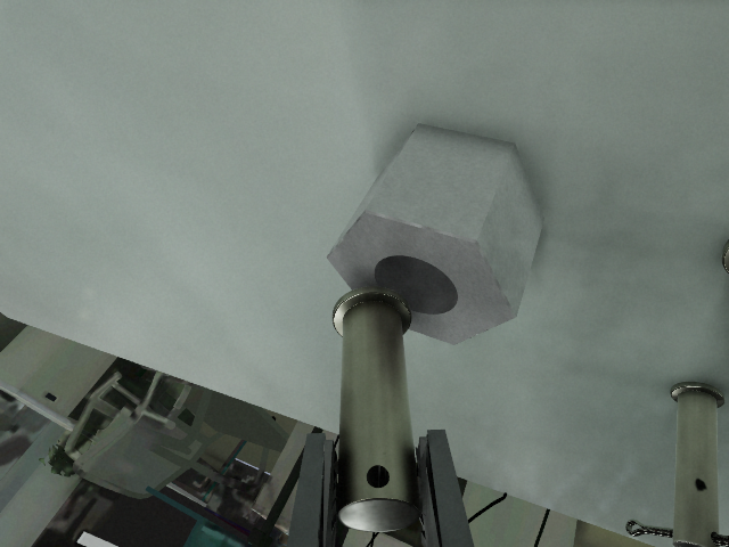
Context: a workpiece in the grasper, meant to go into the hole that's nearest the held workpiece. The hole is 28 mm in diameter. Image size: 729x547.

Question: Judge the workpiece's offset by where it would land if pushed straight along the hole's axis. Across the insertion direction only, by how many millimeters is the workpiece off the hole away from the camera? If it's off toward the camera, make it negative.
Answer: +15 mm
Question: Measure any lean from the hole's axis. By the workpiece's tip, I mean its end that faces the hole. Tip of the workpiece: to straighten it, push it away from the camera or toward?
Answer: Toward
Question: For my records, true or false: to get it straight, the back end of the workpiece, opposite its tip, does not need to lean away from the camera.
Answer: False
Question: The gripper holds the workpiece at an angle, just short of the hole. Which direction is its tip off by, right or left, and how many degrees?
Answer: Left, 21 degrees
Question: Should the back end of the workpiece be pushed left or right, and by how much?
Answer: Left, 21°
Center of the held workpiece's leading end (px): [371, 314]
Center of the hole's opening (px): [414, 286]
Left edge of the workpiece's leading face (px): [333, 306]
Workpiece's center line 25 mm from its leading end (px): [373, 375]
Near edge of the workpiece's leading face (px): [379, 285]
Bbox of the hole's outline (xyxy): [374, 255, 457, 314]
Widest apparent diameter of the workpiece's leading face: 78 px
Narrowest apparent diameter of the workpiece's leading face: 54 px
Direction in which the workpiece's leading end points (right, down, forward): [-0.01, -0.66, 0.76]
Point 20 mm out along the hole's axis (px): [391, 337]
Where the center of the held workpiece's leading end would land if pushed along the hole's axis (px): [380, 297]
